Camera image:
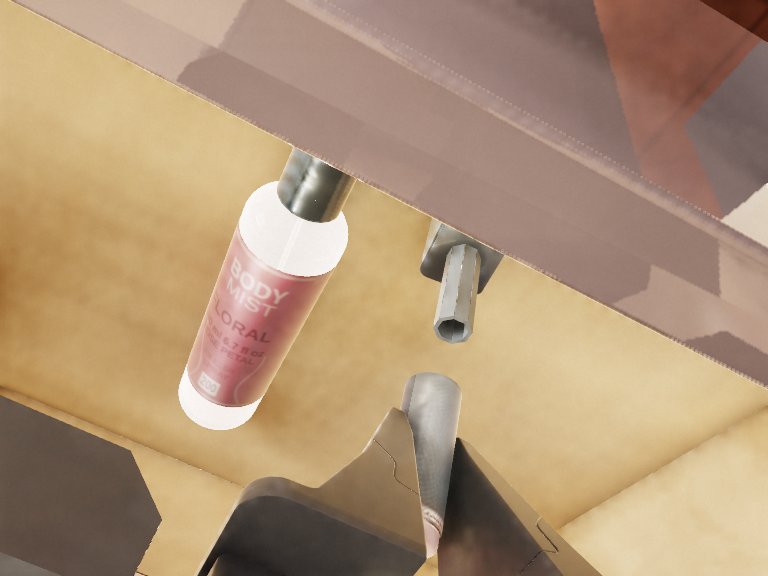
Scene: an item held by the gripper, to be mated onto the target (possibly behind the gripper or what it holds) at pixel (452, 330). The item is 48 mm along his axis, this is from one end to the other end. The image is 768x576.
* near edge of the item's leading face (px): (436, 372)
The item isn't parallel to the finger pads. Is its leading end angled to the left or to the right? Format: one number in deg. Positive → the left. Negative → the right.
0
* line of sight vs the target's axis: 44 degrees
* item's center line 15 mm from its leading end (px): (425, 433)
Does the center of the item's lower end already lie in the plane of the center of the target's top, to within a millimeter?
no
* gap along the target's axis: 25.4 mm
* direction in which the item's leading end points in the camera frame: [0.20, -0.65, 0.73]
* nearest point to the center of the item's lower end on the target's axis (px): (443, 389)
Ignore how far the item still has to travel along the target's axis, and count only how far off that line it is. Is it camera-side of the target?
No.
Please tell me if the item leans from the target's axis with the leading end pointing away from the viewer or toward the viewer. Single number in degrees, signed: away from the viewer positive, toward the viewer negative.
-1
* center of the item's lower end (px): (433, 391)
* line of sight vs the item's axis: 52 degrees
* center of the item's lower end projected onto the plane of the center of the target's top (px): (443, 332)
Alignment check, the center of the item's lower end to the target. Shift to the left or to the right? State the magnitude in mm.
2.9 mm right
